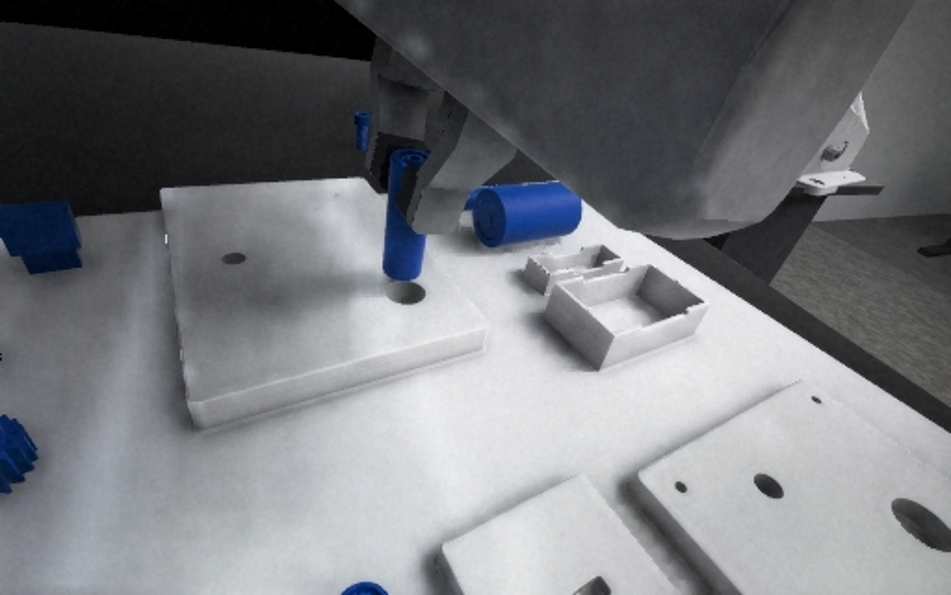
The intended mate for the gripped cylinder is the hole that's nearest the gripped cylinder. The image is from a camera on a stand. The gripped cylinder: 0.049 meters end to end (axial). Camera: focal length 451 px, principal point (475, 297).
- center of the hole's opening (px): (405, 292)
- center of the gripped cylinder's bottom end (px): (401, 269)
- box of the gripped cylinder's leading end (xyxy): [382, 257, 421, 281]
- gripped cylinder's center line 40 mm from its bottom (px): (411, 182)
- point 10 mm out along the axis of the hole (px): (407, 272)
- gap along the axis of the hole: 8.5 mm
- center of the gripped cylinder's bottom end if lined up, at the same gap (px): (407, 275)

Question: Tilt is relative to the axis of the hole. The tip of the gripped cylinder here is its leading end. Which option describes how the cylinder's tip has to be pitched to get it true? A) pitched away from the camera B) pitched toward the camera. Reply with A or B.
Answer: B

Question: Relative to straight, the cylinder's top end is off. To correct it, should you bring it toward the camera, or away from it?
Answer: away

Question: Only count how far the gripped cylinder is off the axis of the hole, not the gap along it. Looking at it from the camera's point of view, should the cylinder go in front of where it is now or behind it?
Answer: front

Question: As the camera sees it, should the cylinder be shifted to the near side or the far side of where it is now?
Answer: the near side

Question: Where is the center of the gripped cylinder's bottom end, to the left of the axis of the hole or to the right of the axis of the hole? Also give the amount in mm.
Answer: left, 2.3 mm

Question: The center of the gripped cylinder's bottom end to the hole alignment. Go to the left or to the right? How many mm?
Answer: right, 2.3 mm
